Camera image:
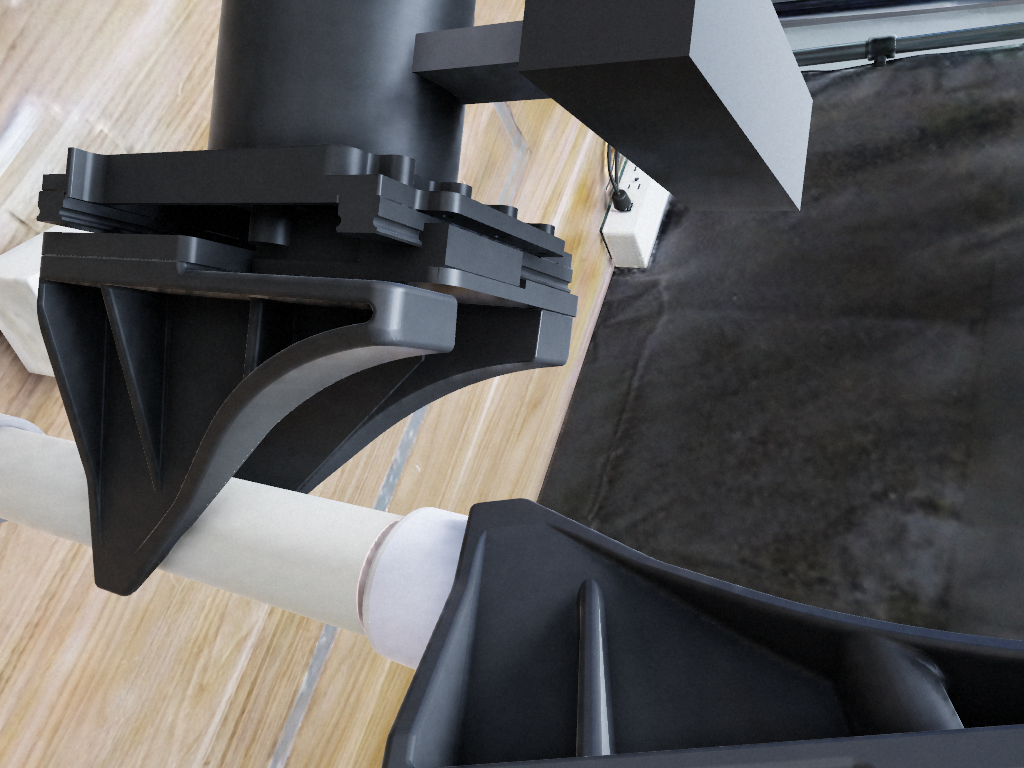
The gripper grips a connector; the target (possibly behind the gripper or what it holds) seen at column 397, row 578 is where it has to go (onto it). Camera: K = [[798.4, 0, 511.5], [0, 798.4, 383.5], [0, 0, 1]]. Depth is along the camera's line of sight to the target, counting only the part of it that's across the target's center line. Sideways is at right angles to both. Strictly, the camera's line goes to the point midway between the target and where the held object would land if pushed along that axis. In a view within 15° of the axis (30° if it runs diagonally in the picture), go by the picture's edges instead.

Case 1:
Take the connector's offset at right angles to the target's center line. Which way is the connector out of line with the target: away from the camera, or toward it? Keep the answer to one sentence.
It is out of line away from the camera.

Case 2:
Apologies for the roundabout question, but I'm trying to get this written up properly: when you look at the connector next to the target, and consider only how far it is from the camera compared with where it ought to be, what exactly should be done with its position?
Move it closer to the camera

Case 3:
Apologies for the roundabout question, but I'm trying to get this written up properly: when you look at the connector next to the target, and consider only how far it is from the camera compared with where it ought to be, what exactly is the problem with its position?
It's too far from the camera

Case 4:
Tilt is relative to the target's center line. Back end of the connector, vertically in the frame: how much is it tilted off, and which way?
2°, down

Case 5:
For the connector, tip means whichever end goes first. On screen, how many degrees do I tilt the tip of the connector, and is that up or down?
2°, down
